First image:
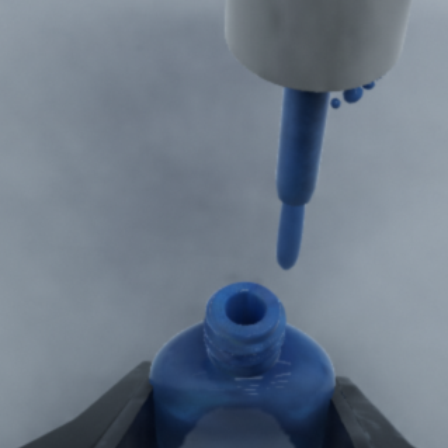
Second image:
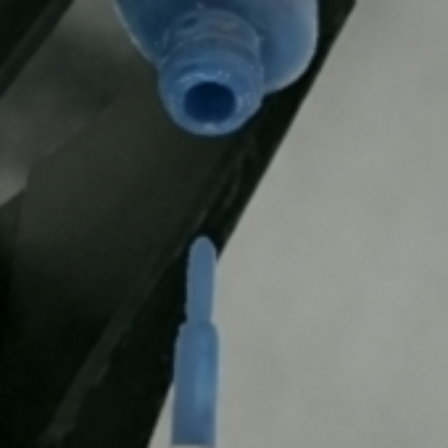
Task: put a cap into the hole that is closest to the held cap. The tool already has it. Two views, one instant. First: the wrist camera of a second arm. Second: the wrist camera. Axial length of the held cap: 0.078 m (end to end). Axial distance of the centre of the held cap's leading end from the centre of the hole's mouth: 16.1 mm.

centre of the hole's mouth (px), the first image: (245, 307)
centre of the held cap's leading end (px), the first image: (286, 266)
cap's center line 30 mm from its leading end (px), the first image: (308, 74)
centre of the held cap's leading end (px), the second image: (203, 240)
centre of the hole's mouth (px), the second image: (209, 103)
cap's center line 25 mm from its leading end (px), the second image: (194, 415)
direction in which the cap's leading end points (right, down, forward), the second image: [0.02, -0.77, 0.63]
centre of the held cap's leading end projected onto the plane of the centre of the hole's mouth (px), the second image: (205, 145)
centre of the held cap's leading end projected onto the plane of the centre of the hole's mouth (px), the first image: (277, 336)
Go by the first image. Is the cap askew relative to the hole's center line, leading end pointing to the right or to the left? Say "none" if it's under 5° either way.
none
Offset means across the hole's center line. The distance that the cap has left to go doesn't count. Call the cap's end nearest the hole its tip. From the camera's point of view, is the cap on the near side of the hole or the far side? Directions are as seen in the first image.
The near side.
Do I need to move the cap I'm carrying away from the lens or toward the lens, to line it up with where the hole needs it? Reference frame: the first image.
I need to move it away from the lens.
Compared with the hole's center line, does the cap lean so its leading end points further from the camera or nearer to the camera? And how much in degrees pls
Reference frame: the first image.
further, 1°
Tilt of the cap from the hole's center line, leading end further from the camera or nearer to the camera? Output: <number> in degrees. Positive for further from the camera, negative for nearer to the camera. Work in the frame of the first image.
1
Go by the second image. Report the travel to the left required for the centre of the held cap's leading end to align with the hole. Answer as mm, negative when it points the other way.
0
